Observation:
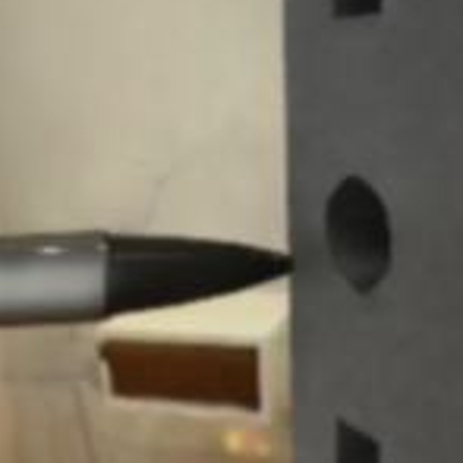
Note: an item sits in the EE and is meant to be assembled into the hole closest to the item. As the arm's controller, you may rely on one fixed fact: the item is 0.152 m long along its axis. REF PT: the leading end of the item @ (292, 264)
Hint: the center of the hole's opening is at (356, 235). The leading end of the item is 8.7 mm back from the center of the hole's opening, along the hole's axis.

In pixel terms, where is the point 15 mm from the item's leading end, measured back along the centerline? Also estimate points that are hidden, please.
(142, 272)

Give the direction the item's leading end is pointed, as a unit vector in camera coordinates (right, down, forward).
[1.00, -0.05, 0.02]

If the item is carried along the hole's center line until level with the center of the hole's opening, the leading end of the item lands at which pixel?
(368, 251)

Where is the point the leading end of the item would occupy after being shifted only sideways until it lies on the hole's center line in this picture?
(281, 247)

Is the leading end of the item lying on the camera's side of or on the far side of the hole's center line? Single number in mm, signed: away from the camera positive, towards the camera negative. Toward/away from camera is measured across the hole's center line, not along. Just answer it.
-2

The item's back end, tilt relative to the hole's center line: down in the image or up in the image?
up

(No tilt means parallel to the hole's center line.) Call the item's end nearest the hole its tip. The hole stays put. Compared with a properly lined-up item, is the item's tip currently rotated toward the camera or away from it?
The tip is rotated 13° toward the camera.

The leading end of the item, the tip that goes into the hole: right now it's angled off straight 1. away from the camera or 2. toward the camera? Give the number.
2
